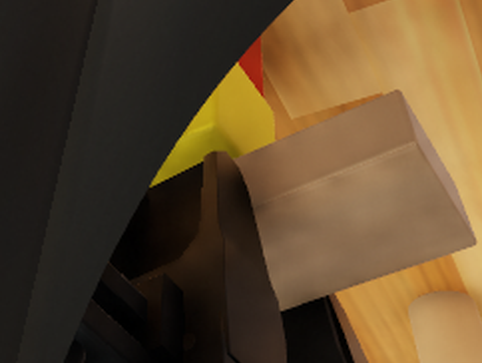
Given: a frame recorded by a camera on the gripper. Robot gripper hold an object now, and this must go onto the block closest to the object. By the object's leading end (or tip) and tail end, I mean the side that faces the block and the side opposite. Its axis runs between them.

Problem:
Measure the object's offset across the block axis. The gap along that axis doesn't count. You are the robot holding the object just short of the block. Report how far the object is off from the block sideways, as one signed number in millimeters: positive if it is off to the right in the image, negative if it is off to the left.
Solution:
+8 mm
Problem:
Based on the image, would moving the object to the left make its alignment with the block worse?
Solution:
No
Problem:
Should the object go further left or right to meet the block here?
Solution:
left
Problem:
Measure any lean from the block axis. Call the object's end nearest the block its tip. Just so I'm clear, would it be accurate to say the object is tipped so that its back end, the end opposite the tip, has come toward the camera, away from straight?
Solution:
Yes
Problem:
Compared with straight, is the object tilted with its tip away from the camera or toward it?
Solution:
It's tilted with its tip away from the camera.
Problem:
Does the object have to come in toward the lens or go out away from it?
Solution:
in
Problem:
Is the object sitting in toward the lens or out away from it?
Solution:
out
